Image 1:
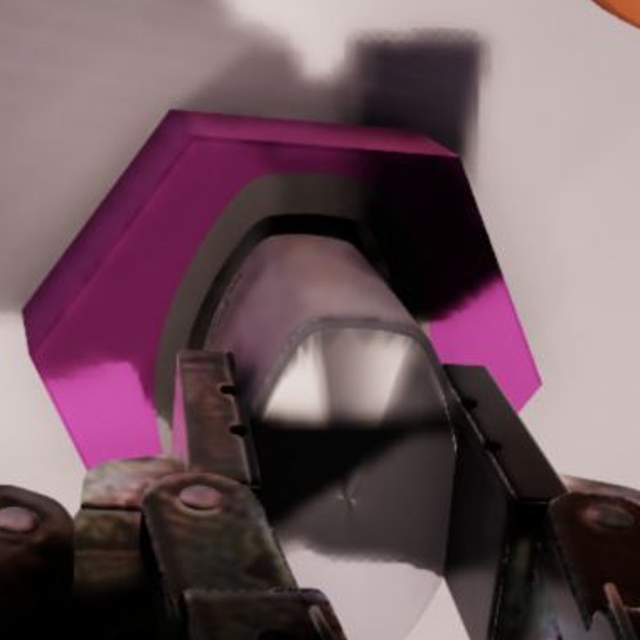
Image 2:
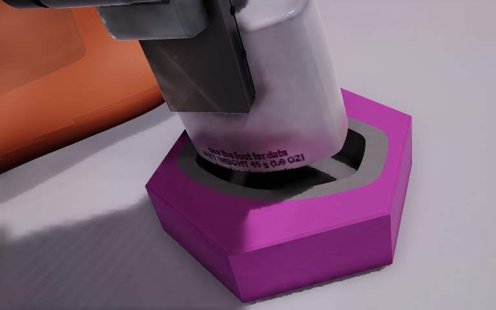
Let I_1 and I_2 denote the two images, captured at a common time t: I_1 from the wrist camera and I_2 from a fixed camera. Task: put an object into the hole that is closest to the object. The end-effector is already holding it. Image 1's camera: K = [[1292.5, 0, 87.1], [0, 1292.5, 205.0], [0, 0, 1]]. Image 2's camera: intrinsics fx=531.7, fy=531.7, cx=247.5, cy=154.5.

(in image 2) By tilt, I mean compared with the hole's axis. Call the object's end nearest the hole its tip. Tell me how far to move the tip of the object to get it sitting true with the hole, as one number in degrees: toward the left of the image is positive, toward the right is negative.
7°
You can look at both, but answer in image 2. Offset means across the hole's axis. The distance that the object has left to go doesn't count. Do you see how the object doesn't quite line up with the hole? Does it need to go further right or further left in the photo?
It needs to go further right.
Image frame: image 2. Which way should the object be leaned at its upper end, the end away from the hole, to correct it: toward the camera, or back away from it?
Back away from it
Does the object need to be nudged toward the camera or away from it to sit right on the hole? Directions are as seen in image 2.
Away from it
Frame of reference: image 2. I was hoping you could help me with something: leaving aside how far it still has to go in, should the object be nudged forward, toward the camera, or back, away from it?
back
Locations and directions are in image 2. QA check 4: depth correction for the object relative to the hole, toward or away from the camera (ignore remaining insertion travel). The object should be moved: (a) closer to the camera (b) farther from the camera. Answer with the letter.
b
